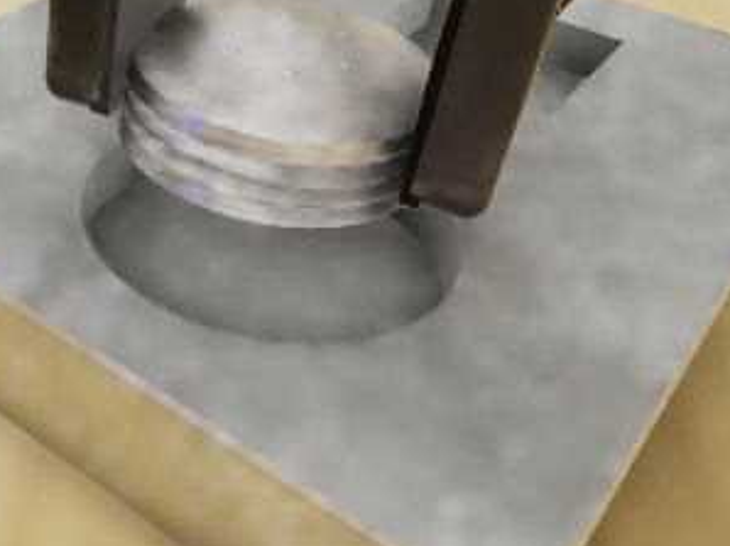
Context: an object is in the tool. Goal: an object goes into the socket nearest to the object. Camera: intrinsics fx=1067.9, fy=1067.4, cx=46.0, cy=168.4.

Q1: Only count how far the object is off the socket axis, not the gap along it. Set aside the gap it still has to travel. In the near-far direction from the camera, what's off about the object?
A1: It's too far from the camera.
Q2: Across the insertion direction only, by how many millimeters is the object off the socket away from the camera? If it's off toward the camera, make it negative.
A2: +7.6 mm
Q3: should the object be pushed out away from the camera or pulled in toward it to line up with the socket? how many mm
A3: pulled in toward the camera, 7.6 mm
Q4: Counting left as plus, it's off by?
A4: 1.1 mm
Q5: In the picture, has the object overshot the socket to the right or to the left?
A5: It has overshot to the left.
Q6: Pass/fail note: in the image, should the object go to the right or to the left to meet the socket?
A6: To the right
